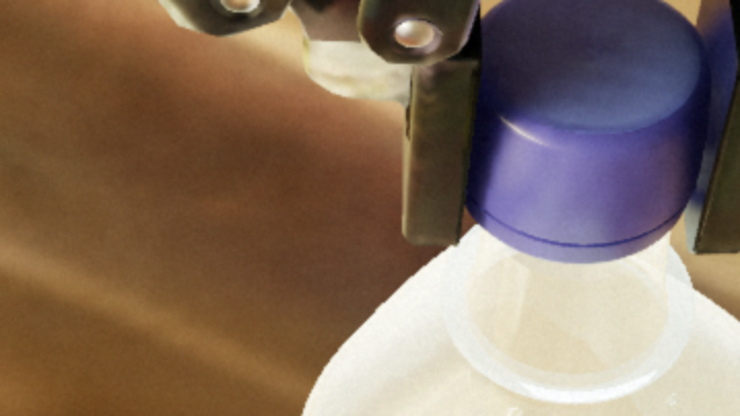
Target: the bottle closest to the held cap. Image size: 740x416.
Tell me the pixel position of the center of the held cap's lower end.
[570, 177]

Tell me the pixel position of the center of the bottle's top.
[577, 208]

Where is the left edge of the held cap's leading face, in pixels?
[453, 162]

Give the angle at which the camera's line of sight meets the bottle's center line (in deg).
40 degrees

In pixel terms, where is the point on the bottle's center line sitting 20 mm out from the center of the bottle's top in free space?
[591, 99]

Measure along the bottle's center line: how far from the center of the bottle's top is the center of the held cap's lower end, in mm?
2.6 mm

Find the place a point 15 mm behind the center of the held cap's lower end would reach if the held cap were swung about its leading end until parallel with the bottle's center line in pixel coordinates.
[580, 95]

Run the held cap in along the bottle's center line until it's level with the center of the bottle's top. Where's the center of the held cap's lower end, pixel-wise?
[568, 190]

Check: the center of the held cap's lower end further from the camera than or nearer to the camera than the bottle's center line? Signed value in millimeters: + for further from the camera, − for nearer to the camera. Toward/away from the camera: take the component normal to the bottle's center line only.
+2.7

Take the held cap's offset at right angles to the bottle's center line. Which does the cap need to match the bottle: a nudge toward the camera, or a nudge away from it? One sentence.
It needs a nudge toward the camera.

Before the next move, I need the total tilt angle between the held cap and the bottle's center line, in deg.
1 degree
